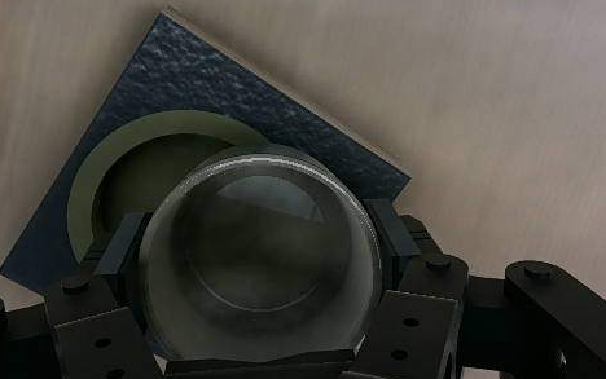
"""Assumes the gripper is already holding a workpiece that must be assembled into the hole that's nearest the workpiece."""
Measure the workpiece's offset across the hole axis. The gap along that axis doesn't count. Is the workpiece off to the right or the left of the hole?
It's off to the right.
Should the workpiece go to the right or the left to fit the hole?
It should go to the left.
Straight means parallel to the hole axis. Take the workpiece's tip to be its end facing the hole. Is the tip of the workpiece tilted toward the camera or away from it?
away
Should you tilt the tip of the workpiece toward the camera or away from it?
toward
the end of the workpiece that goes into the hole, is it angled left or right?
right
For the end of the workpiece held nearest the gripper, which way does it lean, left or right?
left
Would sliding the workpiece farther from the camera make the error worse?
No
